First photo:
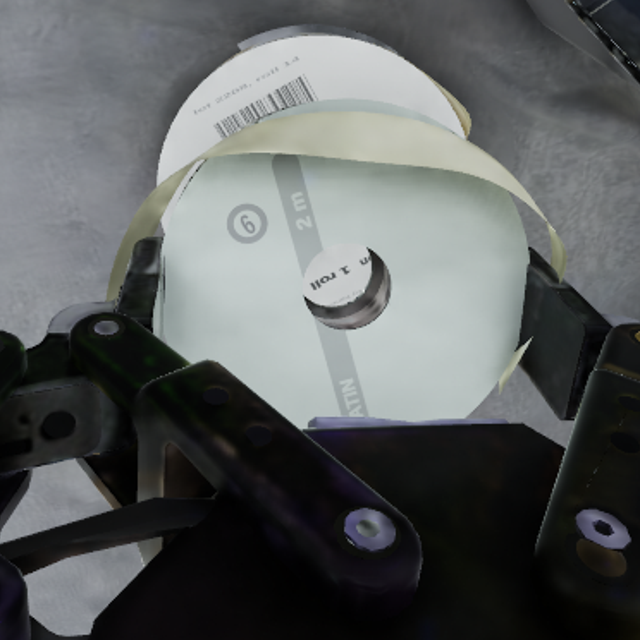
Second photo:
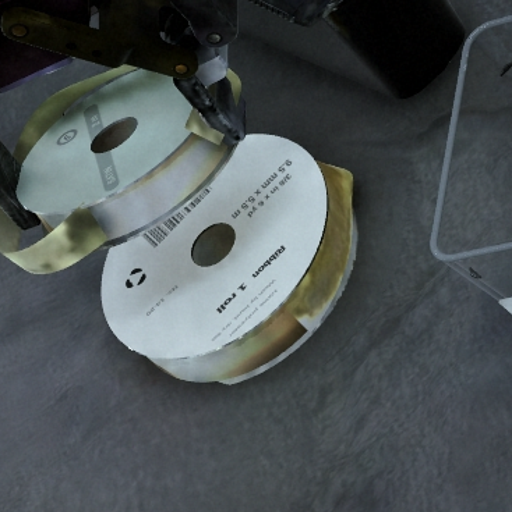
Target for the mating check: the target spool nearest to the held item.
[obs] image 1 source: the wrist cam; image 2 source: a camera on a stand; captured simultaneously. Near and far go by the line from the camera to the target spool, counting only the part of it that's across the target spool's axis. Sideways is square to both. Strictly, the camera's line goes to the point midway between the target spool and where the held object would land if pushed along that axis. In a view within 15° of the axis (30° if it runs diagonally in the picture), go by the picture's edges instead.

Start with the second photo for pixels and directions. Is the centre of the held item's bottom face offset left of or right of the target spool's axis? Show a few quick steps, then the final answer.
Leading end at [142, 176], target spool at [211, 244]
Gap along the axis ≈ 45.9 mm
Pushed straight on, it lands at [209, 246]
Its miss has a component of 2.4 px left
Scale that way ≈ 2.71 px/mm
Offset = 2.4 / 2.71 = 0.9 mm
Final answer: left
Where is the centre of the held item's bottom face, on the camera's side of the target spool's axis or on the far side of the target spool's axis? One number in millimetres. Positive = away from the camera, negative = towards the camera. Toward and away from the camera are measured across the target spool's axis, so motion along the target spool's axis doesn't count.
0.0
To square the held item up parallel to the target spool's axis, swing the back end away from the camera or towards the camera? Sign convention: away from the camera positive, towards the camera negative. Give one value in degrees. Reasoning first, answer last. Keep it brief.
If it were straight, the held item would be seen about 51° from end-on
It's seen about 65° from end-on
Its back end leans 65 - 51 = 14° away from the camera, so its leading end points towards the camera
Final answer: -14
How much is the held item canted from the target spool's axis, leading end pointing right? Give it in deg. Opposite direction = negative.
-8
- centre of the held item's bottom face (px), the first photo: [332, 267]
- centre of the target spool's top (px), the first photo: [315, 196]
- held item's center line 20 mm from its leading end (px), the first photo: [346, 287]
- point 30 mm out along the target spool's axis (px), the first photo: [327, 238]
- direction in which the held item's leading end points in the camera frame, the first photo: [-0.07, -0.11, 0.99]
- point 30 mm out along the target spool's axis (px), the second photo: [167, 199]
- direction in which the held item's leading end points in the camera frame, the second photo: [0.50, 0.73, 0.47]
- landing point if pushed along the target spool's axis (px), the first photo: [312, 198]
